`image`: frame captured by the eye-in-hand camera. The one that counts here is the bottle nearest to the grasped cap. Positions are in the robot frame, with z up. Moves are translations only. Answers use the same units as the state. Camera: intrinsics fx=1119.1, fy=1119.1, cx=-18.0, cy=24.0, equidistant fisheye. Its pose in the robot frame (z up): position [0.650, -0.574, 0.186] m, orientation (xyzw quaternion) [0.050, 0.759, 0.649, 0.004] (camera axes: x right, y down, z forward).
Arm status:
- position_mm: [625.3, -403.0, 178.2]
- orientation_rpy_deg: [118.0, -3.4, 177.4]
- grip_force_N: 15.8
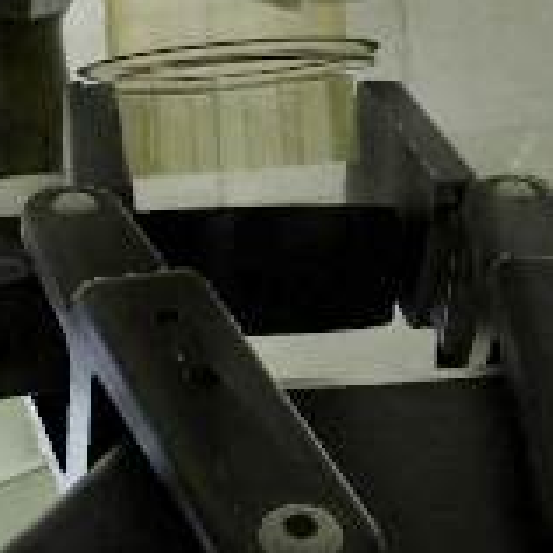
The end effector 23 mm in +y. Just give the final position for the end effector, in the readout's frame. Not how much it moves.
[625.3, -380.0, 178.2]
